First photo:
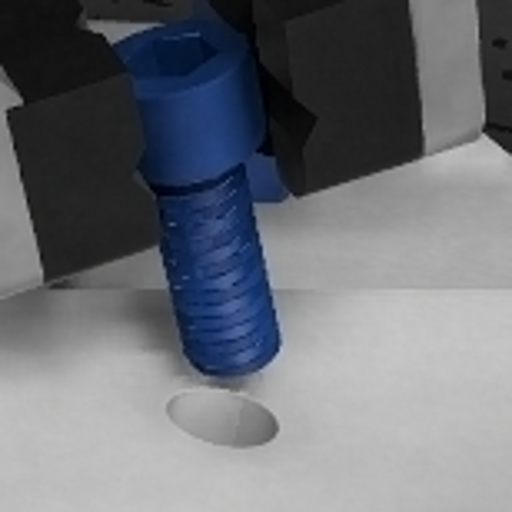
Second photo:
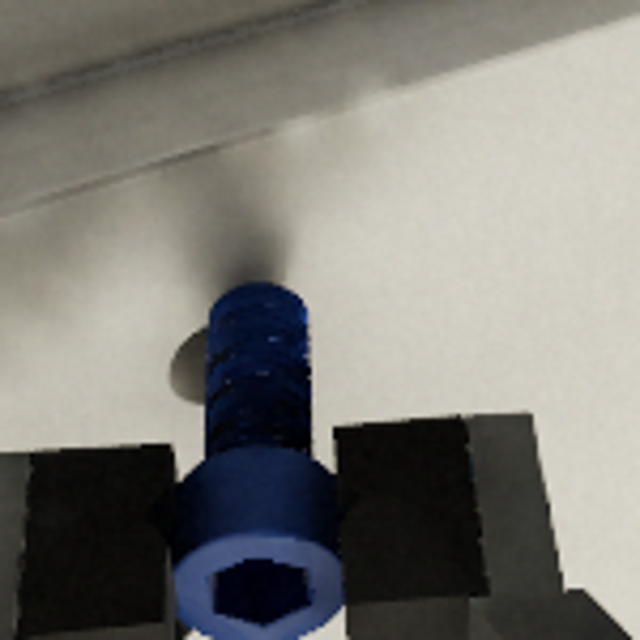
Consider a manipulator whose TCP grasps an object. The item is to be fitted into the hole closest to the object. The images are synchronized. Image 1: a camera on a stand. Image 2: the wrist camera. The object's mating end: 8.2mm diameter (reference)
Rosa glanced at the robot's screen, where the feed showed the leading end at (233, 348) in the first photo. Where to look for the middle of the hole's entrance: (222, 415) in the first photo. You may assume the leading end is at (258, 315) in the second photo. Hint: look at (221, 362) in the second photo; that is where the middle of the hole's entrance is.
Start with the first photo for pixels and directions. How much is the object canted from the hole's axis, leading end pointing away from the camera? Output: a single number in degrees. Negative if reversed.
10
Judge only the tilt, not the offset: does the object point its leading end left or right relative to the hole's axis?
right
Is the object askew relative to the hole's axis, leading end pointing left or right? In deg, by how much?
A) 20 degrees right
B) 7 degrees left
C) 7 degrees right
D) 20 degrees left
A
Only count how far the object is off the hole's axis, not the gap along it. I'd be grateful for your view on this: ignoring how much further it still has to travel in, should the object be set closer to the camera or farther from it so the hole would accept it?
closer
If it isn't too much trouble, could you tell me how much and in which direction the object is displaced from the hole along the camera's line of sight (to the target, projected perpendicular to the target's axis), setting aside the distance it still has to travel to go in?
7 mm away from the camera
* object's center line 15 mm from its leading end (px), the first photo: (199, 200)
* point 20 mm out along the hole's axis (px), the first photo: (269, 196)
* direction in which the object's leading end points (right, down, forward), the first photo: [0.28, 0.84, 0.47]
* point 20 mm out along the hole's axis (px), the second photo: (315, 524)
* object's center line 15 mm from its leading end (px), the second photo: (258, 450)
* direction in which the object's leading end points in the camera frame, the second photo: [-0.10, -0.63, 0.77]
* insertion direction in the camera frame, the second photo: [-0.47, -0.56, 0.68]
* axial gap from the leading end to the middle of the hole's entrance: 3 mm
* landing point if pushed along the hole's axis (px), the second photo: (246, 296)
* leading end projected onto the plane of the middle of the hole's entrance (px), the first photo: (227, 375)
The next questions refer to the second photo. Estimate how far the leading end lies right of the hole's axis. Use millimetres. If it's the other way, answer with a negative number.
5
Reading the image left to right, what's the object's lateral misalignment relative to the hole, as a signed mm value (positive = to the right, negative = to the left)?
+5 mm
